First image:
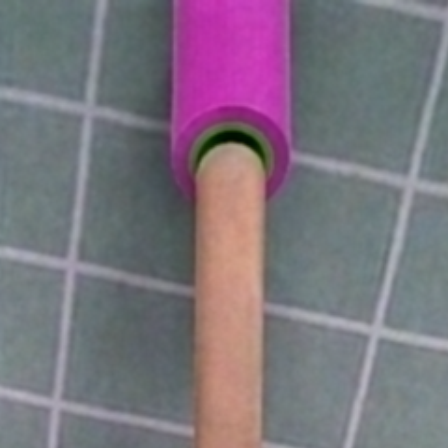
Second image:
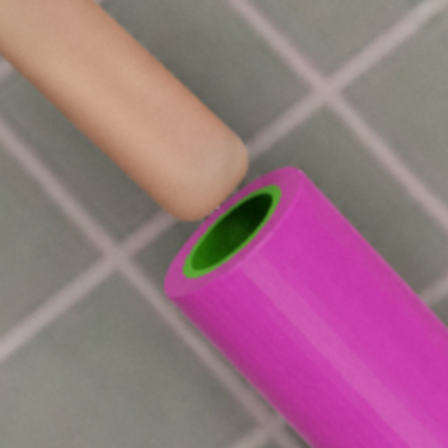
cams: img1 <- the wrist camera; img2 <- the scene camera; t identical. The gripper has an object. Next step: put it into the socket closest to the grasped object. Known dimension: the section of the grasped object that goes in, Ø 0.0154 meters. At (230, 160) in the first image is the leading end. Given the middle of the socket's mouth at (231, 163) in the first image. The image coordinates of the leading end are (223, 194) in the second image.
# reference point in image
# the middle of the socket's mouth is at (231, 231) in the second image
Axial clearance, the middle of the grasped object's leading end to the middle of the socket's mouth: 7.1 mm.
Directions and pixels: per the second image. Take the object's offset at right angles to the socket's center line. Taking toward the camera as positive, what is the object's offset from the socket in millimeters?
6.8 mm
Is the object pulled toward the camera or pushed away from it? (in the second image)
pulled
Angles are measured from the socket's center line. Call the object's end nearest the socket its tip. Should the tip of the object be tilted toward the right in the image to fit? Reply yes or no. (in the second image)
no
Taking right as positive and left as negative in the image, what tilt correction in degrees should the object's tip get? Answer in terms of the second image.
-3°
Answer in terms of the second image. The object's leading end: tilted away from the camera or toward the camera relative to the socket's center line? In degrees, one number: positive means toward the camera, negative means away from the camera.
9
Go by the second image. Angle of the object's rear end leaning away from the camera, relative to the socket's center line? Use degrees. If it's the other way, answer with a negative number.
9
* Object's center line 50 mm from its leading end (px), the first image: (228, 387)
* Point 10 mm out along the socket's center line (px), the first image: (230, 201)
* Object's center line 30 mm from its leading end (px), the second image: (76, 56)
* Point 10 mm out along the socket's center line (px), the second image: (188, 185)
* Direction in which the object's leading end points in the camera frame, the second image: [0.73, 0.68, 0.11]
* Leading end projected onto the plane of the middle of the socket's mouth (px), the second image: (255, 228)
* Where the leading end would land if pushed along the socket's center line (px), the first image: (230, 133)
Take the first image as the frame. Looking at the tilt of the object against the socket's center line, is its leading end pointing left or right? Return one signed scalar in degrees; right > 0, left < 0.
0
